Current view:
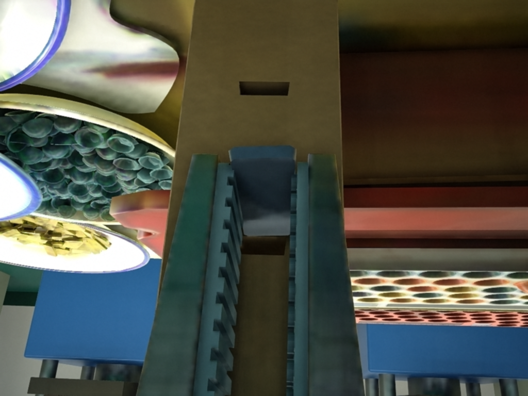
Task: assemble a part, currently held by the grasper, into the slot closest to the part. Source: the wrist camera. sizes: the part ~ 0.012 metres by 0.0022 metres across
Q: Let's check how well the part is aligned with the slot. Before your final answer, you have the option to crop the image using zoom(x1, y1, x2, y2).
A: zoom(180, 110, 340, 270)
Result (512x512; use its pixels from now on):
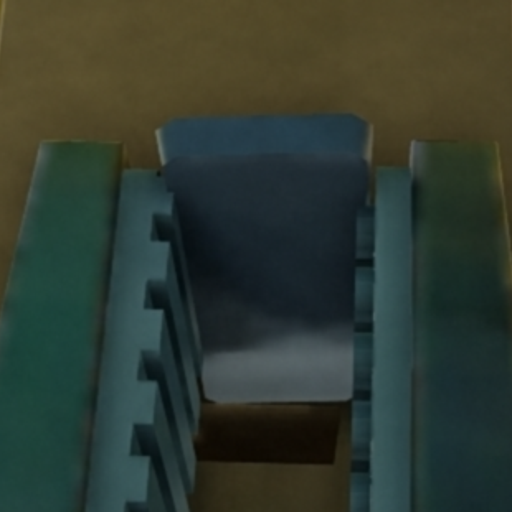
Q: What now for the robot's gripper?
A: Tilt the part's tail end 5° closer to the camera, pivoting on its leading end. Turn it 3° clockwise, as seen from its tail end. Move the part 3.1 mm left and 1.5 mm closer to the camera. Then slide it straight in.
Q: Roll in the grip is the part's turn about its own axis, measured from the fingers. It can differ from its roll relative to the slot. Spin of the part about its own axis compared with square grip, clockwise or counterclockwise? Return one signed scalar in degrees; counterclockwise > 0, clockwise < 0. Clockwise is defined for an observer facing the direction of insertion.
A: 3
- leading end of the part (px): (282, 390)
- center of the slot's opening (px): (246, 433)
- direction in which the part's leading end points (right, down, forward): [0.04, 0.47, 0.88]
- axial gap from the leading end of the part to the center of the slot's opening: 4.7 mm
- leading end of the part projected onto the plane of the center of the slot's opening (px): (283, 410)
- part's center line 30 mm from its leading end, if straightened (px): (269, 216)
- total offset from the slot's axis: 3.4 mm
